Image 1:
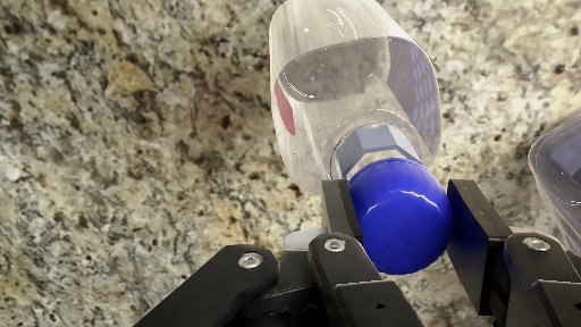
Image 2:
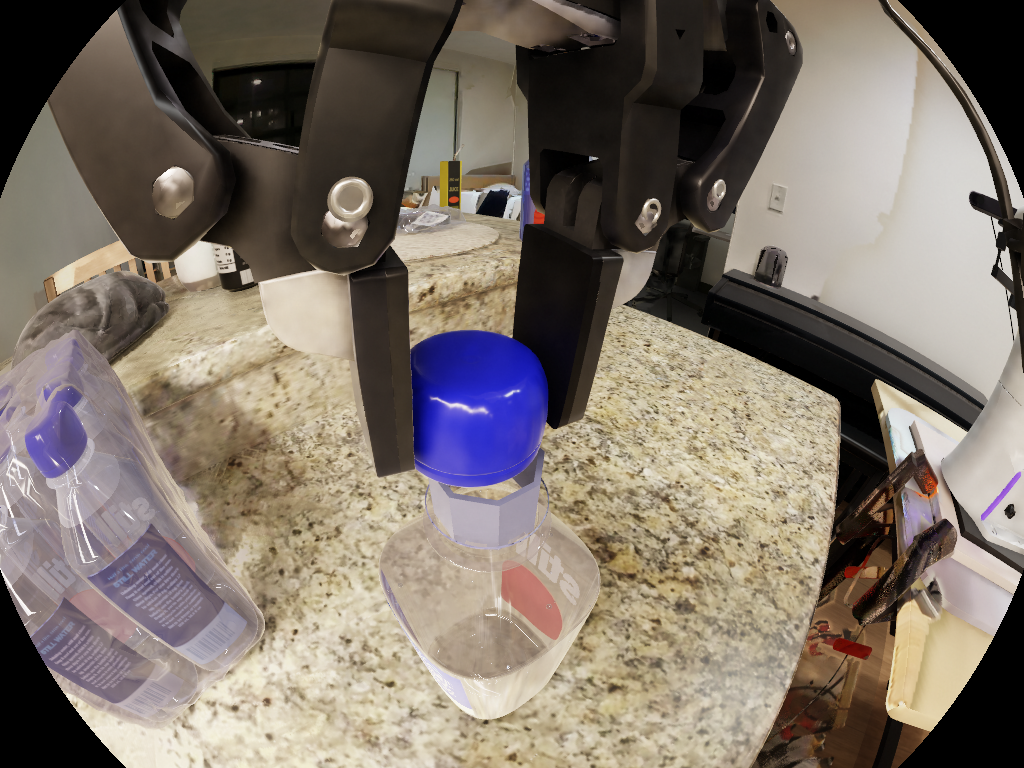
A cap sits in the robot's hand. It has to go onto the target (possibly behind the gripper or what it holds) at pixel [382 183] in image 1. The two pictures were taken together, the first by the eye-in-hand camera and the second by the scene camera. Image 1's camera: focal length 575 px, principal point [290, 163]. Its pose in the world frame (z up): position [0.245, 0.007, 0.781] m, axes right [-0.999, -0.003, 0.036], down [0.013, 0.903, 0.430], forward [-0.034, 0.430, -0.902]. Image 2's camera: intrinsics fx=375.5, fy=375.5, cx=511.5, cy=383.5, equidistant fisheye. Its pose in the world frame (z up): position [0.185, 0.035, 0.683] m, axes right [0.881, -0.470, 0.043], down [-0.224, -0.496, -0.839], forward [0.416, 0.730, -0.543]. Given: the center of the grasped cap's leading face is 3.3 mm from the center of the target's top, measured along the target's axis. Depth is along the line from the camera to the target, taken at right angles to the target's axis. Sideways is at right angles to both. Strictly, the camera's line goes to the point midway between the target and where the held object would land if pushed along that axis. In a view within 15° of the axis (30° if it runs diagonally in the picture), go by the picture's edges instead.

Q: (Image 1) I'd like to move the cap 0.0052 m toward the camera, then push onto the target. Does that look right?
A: No. Swing the cap's rear end 2 deg away from the camera, pivoting on its leading end. Then make that move, and guide it straight on.
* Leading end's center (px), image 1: [389, 202]
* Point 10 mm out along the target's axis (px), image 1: [388, 199]
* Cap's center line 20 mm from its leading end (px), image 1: [402, 235]
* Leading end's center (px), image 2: [470, 437]
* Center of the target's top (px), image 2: [486, 459]
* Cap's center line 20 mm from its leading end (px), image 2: [470, 359]
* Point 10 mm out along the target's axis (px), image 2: [487, 424]
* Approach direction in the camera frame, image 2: [-0.04, 0.84, 0.54]
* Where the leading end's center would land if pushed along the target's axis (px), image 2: [470, 448]
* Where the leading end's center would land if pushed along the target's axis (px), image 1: [387, 197]
